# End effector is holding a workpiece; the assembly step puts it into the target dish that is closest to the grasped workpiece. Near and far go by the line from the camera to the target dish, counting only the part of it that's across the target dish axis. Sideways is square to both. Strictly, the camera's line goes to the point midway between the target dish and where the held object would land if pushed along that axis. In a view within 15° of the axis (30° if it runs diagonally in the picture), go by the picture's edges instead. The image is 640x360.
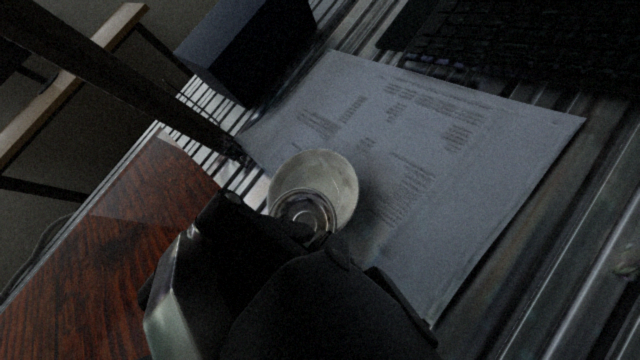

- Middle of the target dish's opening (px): (308, 191)
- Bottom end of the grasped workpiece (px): (305, 225)
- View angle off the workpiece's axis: 22°
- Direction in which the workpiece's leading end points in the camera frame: [0.29, 0.32, 0.90]
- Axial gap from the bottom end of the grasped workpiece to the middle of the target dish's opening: 4.2 mm
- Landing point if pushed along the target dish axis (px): (307, 226)
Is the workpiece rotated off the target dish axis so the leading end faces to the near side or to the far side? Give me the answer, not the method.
Far side
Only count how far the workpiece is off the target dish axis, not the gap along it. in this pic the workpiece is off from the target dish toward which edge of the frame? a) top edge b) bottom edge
b
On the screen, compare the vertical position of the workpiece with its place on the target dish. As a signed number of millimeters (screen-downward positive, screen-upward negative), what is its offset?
+29.3 mm
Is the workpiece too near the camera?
Yes
